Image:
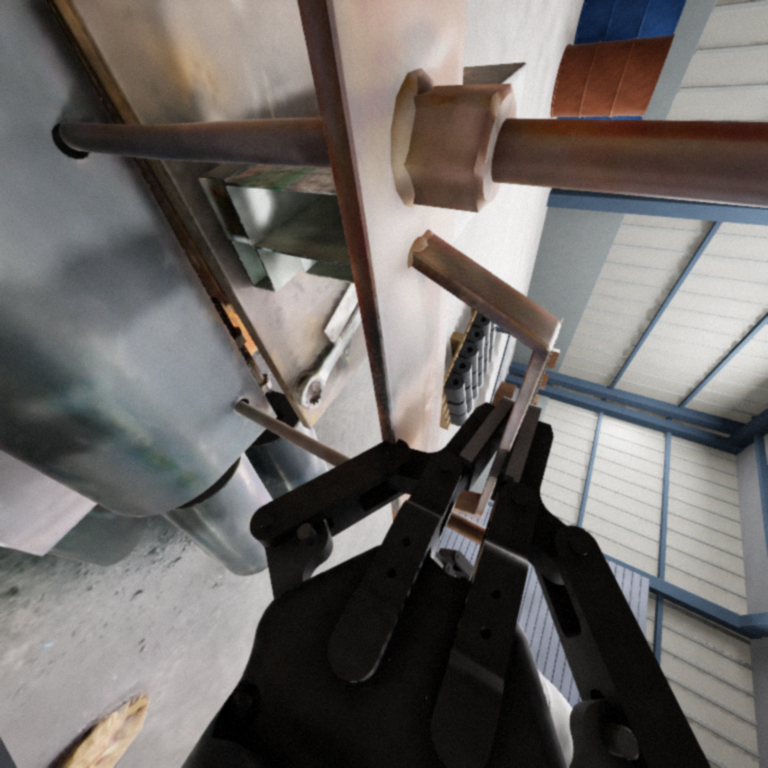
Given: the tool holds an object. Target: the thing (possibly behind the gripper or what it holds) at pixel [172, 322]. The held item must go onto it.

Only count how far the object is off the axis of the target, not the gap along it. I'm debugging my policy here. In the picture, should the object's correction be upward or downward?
Downward

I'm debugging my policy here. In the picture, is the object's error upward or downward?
Upward
